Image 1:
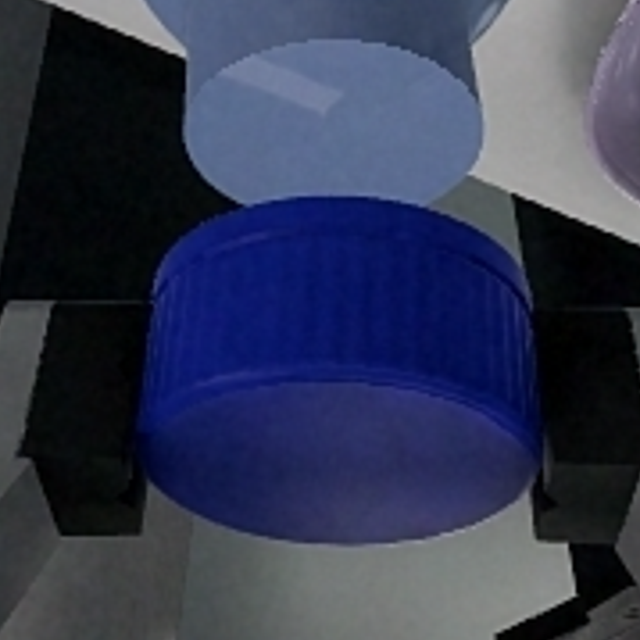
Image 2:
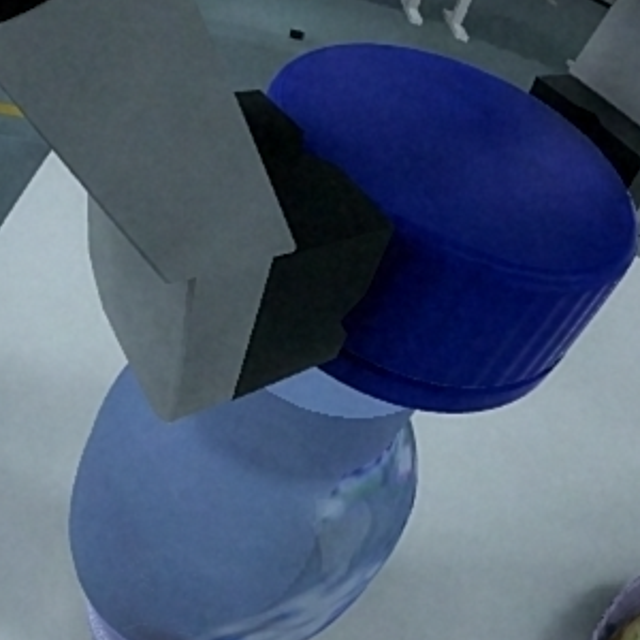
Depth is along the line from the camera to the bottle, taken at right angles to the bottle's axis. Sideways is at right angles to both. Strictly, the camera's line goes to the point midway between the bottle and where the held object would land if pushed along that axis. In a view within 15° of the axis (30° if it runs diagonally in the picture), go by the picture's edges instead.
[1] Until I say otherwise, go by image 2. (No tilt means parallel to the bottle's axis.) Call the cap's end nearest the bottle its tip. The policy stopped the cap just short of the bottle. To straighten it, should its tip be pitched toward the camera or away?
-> Its tip should be pitched toward the camera.
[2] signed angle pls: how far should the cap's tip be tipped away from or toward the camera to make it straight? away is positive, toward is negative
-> -2.8°
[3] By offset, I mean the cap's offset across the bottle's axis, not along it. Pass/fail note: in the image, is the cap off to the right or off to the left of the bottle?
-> Off to the right
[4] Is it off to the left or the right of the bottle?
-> right
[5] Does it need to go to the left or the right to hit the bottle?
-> left
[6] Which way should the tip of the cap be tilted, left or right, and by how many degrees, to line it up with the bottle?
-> Left, 2.2 degrees
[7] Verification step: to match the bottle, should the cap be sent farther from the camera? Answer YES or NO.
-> YES
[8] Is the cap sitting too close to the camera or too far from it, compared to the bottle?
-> Too close
